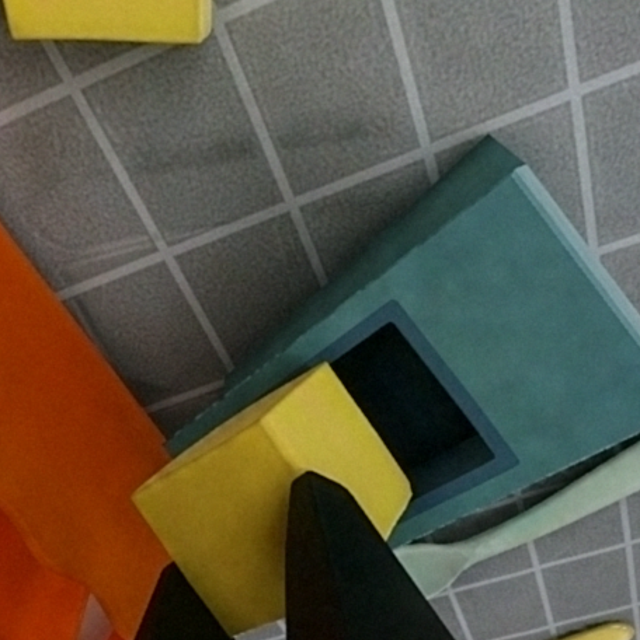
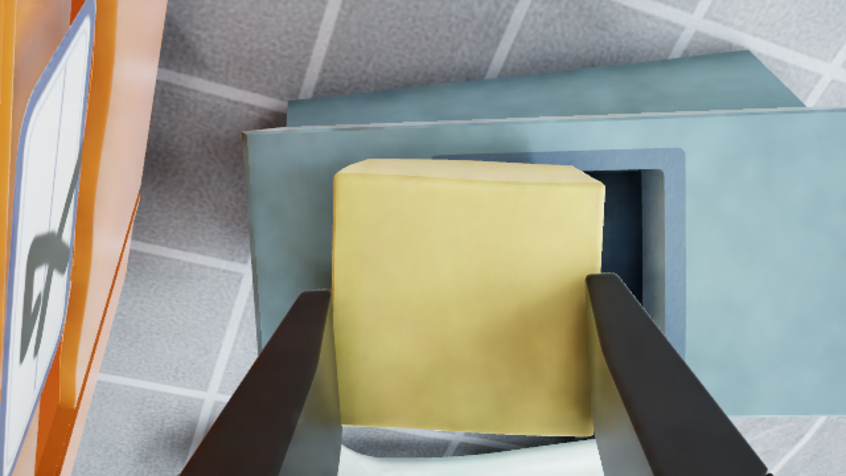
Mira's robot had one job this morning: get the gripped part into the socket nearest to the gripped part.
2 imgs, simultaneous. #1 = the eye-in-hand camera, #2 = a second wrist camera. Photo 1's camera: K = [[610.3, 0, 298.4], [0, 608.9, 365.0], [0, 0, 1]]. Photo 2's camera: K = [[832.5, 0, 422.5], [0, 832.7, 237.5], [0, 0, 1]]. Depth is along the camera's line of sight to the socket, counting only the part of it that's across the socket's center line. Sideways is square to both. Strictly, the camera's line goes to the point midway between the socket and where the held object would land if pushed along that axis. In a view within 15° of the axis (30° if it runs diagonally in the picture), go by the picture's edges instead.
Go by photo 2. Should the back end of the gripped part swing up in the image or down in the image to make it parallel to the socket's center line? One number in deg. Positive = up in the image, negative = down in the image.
1
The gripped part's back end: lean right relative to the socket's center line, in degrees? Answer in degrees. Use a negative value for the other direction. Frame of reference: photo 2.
1
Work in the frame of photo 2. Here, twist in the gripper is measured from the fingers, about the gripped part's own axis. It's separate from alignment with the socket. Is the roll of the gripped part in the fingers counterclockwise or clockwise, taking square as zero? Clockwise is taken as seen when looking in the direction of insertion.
Clockwise
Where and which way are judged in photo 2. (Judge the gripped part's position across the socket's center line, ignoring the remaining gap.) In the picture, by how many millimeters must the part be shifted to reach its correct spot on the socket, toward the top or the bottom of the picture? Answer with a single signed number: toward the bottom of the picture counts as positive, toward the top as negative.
+2.9 mm
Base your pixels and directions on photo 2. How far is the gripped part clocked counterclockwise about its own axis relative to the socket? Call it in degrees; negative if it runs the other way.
-4
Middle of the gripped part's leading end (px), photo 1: x=310, y=456
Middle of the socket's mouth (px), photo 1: x=377, y=429
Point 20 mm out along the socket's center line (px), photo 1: x=349, y=471
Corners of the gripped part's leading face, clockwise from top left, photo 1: x=215, y=426, x=327, y=358, x=415, y=490, x=295, y=542
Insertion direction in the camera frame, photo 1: [0.39, -0.31, 0.87]
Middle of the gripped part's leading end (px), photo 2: x=466, y=261
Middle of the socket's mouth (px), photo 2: x=558, y=275
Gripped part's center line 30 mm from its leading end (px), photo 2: x=463, y=306
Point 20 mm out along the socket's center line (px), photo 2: x=570, y=301
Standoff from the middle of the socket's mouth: 4.0 mm
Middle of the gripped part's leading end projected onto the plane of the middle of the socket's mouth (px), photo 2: x=466, y=257
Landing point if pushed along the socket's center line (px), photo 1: x=316, y=449
